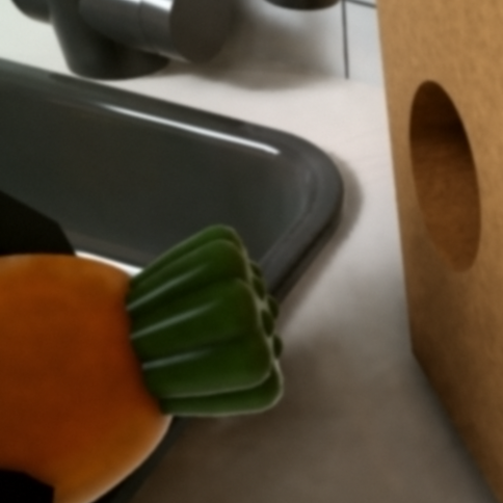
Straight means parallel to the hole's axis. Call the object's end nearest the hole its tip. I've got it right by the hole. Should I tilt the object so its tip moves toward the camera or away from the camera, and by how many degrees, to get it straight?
Tip away from the camera, 2°

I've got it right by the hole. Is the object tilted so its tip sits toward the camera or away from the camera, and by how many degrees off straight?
Tip toward the camera, 2°

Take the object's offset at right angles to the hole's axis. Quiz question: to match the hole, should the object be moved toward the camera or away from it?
Toward it

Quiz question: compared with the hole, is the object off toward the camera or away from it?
Away from it

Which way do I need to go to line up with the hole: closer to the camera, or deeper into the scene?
Closer to the camera.

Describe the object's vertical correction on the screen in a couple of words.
Move it up

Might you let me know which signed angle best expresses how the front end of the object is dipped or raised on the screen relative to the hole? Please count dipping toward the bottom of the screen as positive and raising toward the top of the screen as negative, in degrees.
-4°

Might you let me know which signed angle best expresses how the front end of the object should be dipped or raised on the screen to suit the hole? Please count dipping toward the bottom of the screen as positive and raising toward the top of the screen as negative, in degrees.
+4°

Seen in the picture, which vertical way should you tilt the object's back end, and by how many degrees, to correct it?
Up, 4°
